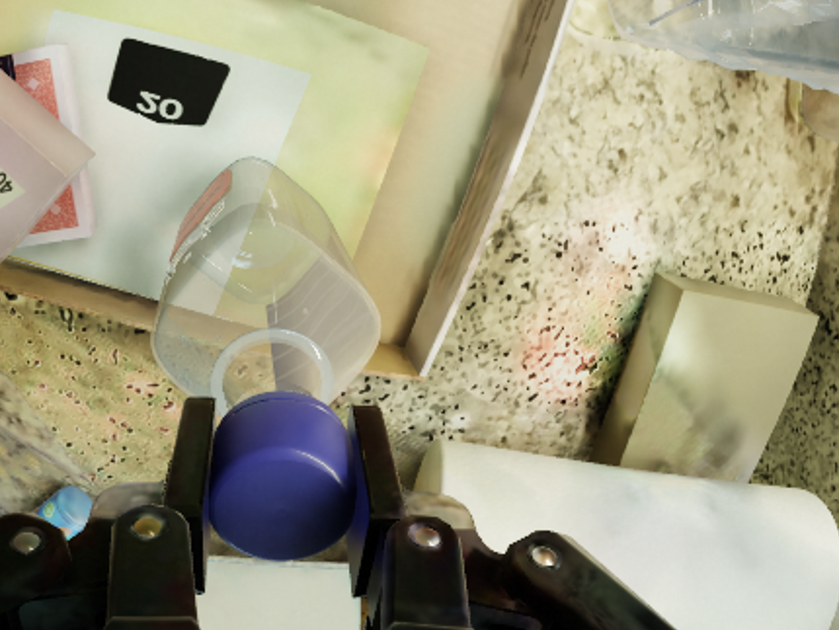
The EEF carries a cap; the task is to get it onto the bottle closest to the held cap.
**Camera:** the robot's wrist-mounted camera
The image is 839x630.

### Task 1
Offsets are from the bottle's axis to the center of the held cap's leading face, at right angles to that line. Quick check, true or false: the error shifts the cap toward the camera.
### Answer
True

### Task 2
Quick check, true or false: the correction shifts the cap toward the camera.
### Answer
False

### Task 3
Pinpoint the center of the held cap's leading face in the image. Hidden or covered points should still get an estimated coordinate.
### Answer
(280, 446)

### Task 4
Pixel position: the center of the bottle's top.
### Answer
(276, 423)

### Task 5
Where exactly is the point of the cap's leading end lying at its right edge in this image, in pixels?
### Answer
(348, 440)

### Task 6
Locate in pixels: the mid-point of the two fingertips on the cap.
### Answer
(281, 436)

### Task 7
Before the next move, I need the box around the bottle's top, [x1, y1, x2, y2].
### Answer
[229, 382, 323, 460]

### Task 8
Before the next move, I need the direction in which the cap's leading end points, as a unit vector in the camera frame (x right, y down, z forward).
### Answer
[0.01, -0.41, 0.91]

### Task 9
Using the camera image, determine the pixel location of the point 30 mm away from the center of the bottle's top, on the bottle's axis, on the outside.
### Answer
(285, 503)

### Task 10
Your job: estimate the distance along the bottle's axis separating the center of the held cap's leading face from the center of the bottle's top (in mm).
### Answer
17.4

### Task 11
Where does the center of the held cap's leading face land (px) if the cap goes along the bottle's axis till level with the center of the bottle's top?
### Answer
(275, 404)

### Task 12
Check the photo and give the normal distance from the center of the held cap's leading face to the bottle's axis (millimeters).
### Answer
5.3
